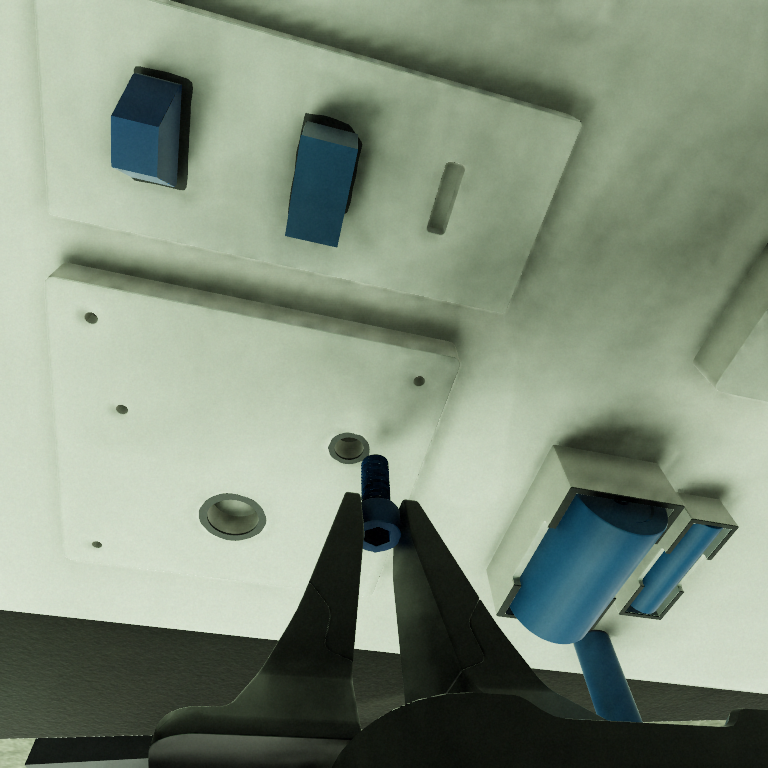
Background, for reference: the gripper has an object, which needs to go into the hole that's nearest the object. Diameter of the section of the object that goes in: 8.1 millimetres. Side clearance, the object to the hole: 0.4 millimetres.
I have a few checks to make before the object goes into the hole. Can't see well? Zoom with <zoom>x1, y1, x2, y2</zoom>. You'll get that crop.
<zoom>320, 390, 490, 560</zoom>
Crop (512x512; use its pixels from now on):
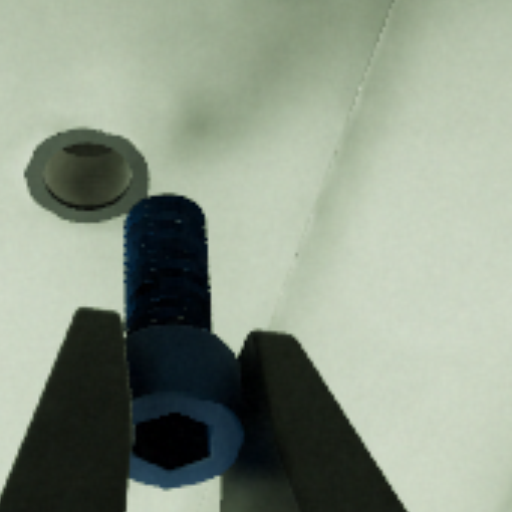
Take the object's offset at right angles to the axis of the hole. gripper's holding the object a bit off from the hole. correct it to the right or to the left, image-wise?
to the left
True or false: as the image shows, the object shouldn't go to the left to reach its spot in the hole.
False
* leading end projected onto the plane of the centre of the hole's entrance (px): [163, 167]
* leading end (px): [164, 220]
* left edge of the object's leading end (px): [123, 221]
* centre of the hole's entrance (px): [87, 177]
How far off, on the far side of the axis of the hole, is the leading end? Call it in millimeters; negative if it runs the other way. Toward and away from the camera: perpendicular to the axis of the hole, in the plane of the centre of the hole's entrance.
-1
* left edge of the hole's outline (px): [42, 177]
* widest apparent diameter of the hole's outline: 88 px
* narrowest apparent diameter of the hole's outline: 67 px
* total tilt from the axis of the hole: 1°
